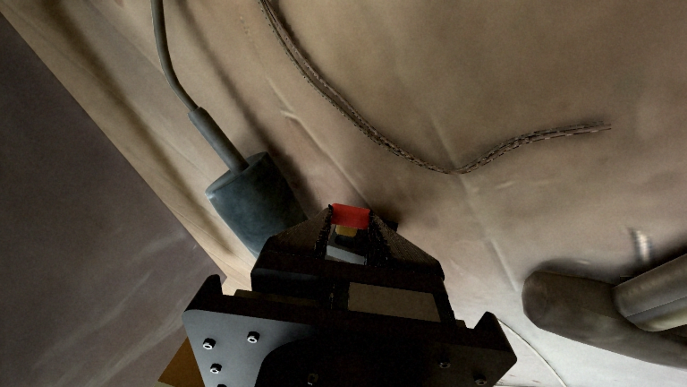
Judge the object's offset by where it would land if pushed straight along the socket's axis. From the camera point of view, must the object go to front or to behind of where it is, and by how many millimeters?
To front, 2 mm
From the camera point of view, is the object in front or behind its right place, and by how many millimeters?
Behind, 2 mm
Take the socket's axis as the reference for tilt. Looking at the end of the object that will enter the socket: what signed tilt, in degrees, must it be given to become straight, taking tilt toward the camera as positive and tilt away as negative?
5.0°
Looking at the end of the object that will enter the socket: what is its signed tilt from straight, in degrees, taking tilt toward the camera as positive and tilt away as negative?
-5.0°
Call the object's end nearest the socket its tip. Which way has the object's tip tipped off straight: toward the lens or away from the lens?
Away from the lens, by 5.0°.
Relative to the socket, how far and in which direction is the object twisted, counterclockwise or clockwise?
It's twisted 11.8° counterclockwise.
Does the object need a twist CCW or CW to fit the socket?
It needs an 11.8° twist CW.
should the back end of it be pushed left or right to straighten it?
left
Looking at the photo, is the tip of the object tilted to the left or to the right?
To the left.
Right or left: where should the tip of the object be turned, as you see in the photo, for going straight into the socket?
right
